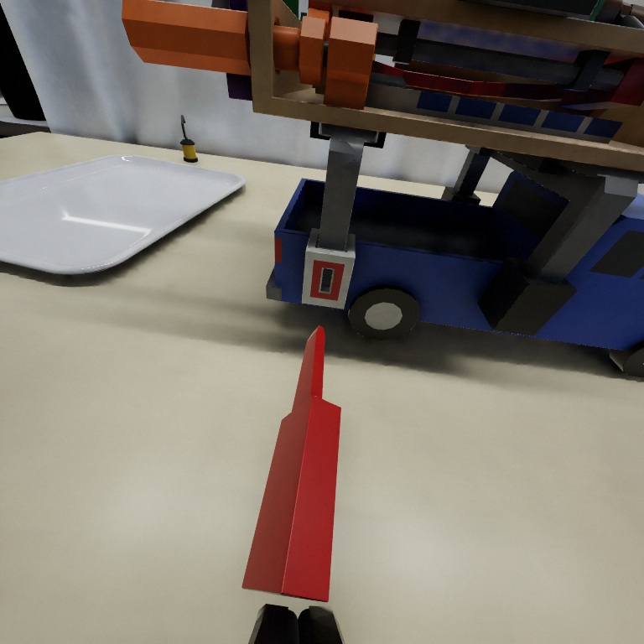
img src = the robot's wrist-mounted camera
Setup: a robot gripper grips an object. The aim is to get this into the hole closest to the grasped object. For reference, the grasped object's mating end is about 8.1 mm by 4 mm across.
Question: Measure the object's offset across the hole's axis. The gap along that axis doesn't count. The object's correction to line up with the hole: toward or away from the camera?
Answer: Toward
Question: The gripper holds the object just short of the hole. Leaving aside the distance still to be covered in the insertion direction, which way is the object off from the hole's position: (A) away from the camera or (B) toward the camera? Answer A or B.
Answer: A
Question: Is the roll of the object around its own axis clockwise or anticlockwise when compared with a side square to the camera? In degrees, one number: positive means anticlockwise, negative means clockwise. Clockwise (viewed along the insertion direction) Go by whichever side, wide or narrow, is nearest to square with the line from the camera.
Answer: -24
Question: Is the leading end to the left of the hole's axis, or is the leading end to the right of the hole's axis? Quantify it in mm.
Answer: Left, 0.4 mm
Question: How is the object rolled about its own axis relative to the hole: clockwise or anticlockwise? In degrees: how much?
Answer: Clockwise, 26 degrees
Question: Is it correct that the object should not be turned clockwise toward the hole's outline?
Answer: Yes
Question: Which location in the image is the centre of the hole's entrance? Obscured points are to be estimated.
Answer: (326,281)
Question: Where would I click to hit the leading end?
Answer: (317,330)
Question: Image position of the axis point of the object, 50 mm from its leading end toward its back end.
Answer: (292,468)
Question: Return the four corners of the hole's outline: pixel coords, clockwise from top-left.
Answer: (322,268), (333,270), (329,293), (319,292)
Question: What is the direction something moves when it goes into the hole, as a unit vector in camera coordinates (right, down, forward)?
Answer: [0.10, -0.67, 0.73]
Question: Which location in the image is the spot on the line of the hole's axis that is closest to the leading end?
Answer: (318,327)
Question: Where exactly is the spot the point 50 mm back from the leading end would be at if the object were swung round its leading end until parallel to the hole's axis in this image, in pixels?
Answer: (294,468)
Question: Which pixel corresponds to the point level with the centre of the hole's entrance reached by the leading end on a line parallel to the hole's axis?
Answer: (325,284)
